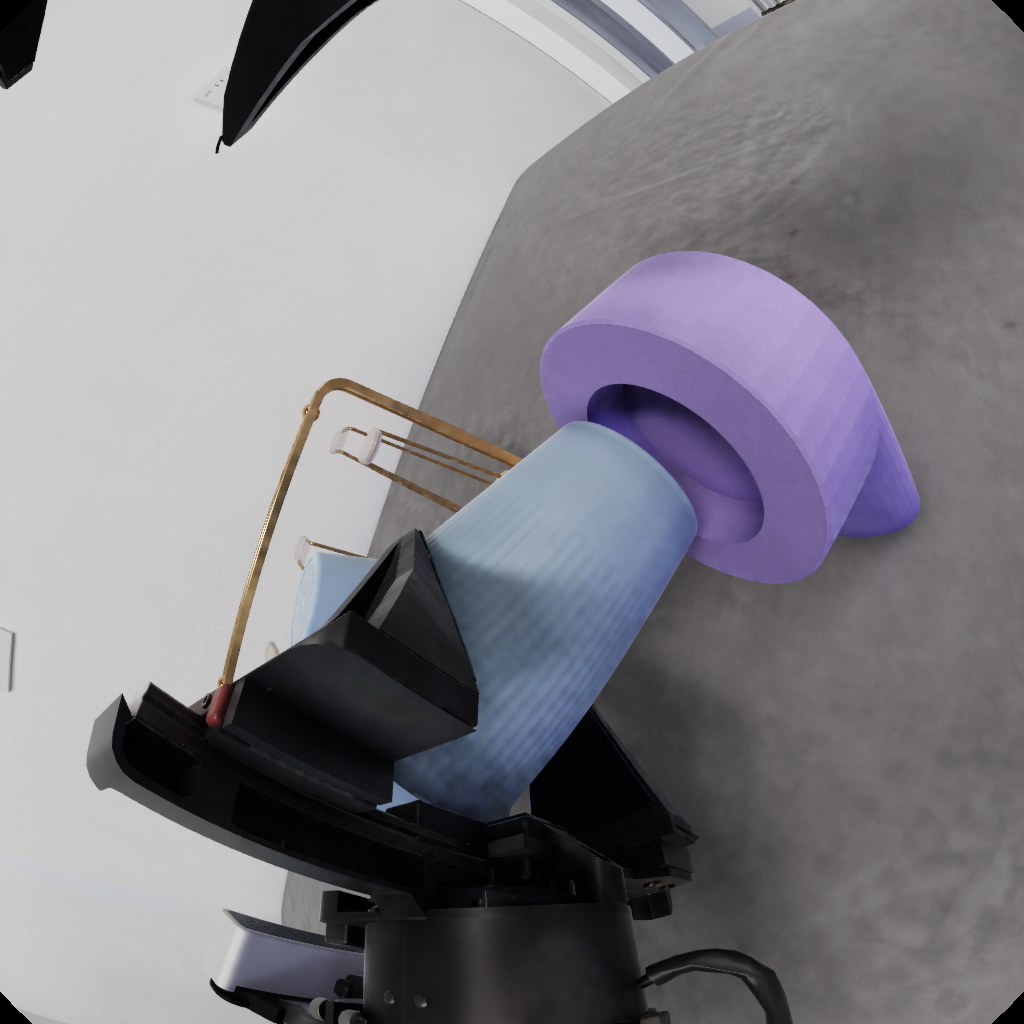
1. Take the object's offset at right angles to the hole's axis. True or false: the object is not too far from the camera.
False

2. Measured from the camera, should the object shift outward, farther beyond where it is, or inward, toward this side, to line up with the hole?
Inward

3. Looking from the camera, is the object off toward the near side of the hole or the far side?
Far side

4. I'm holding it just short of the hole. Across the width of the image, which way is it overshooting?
To the left.

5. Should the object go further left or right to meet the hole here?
right

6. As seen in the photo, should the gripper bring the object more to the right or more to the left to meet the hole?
It should bring it more to the right.
